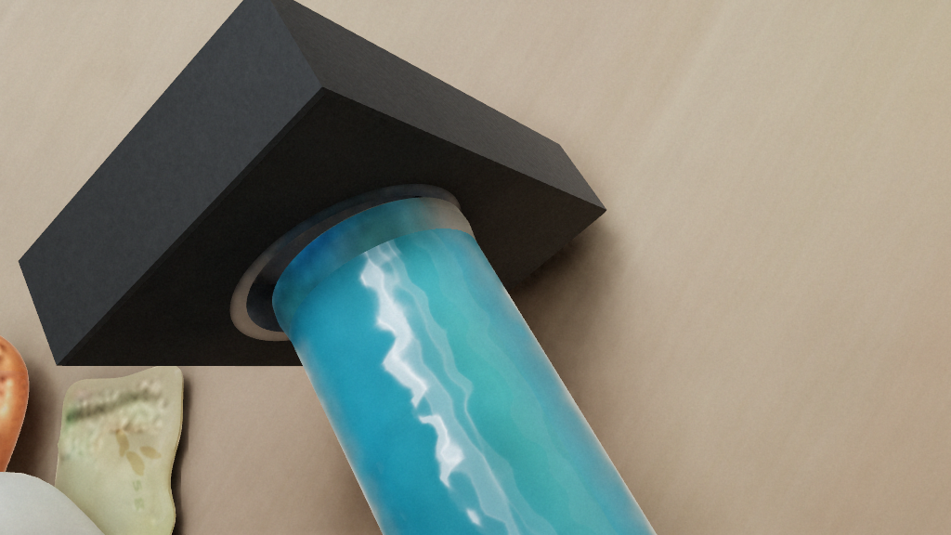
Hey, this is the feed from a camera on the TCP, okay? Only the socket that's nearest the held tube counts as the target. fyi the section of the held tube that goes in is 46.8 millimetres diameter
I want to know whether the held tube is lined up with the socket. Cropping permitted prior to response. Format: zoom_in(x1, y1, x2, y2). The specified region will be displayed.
zoom_in(120, 75, 580, 535)
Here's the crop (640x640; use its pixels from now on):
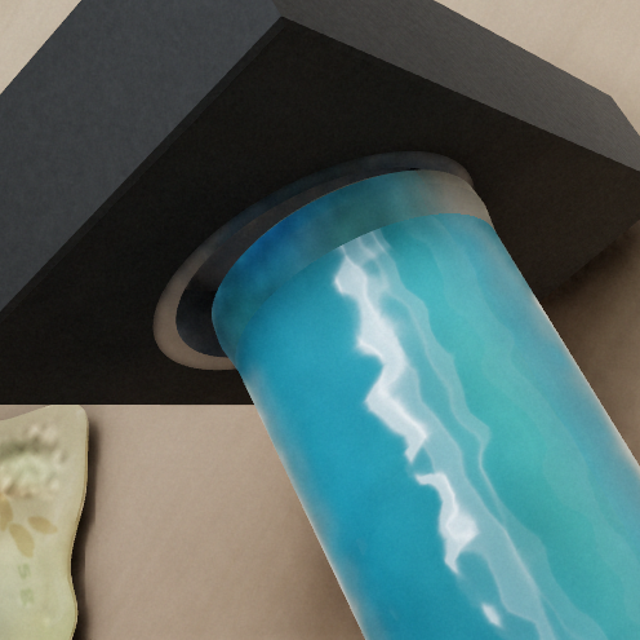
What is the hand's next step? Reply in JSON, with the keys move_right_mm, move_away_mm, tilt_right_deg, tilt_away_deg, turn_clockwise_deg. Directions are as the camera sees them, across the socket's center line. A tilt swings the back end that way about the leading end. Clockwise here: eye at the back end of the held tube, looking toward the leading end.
{"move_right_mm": -4.0, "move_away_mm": 0.0, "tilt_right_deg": 1, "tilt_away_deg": 1, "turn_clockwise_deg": 0}
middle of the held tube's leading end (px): [346, 259]
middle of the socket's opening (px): [322, 268]
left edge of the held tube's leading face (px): [216, 329]
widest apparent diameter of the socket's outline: 308 px
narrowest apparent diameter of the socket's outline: 137 px
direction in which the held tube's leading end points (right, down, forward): [-0.48, -0.78, 0.40]
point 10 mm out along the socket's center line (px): [349, 318]
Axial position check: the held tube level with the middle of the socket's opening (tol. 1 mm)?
yes
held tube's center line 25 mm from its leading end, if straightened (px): [419, 388]
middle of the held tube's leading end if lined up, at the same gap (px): [324, 272]
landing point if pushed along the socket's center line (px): [344, 255]
